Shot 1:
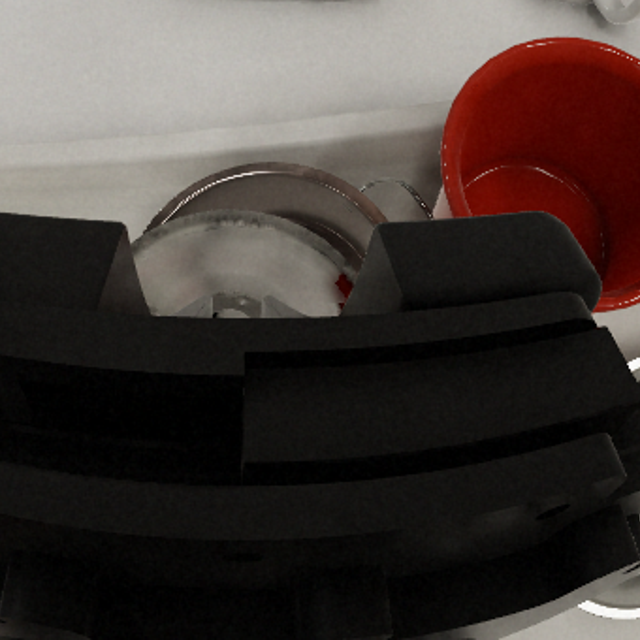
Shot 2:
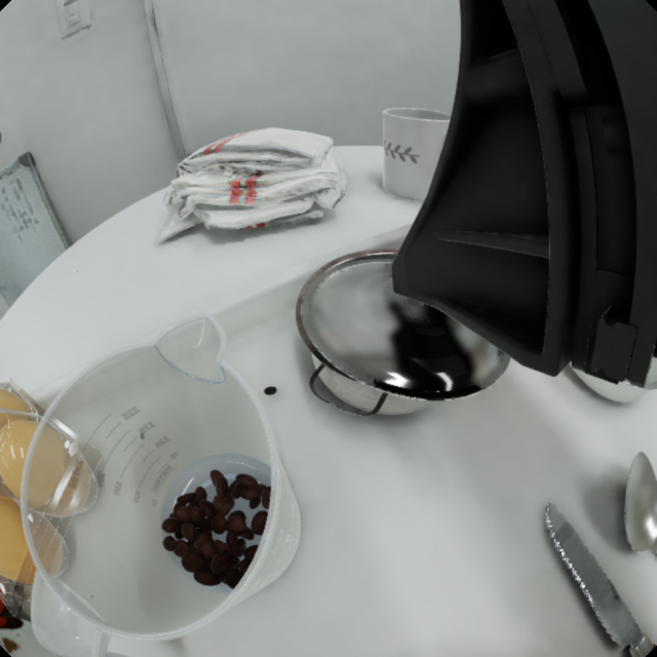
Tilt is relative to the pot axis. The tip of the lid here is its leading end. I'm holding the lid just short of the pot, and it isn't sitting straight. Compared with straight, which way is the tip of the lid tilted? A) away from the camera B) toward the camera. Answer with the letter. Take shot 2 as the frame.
B

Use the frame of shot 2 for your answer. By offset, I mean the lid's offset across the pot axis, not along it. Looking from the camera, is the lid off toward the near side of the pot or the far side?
Near side

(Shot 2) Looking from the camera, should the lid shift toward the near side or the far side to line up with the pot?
Far side

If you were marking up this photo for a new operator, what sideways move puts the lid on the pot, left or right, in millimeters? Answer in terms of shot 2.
Left, 9 mm

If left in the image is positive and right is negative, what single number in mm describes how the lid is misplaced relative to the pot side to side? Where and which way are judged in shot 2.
-9 mm

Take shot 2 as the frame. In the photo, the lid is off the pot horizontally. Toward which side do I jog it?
The left side

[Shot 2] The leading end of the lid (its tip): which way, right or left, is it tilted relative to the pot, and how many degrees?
Left, 5°
